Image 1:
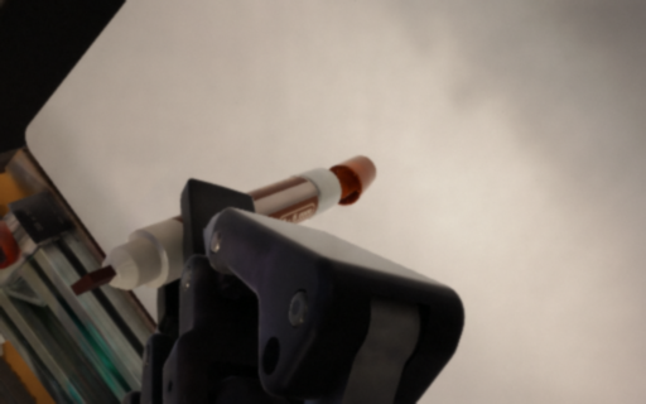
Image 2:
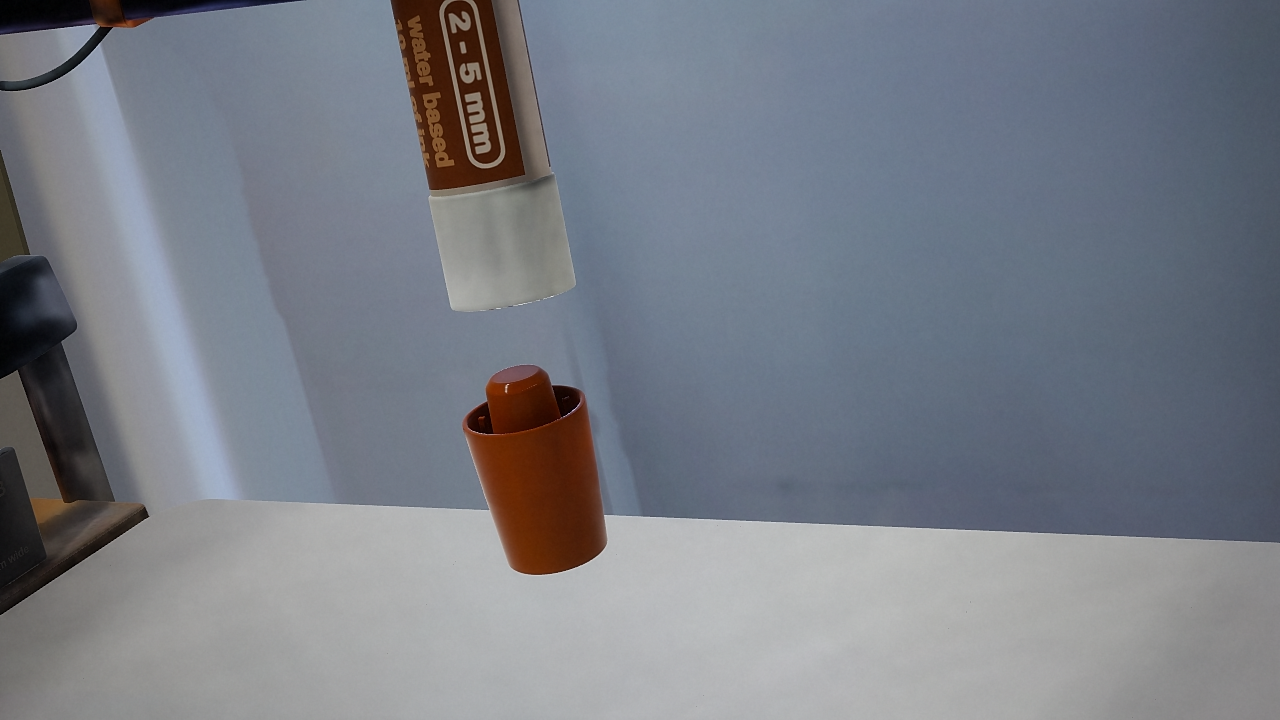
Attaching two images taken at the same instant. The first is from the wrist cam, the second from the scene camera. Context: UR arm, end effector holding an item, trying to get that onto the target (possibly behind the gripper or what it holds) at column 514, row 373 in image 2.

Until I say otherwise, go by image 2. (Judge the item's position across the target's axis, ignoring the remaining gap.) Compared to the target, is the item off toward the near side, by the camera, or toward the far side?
Toward the far side, 3 mm.
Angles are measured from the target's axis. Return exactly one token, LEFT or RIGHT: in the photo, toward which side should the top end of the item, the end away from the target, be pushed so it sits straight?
LEFT
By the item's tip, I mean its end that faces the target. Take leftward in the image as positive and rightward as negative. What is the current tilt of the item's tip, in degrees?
2°
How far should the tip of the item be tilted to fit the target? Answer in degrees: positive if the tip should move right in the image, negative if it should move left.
+2°
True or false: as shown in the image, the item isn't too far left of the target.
True
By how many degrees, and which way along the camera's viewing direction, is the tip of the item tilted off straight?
8° toward the camera
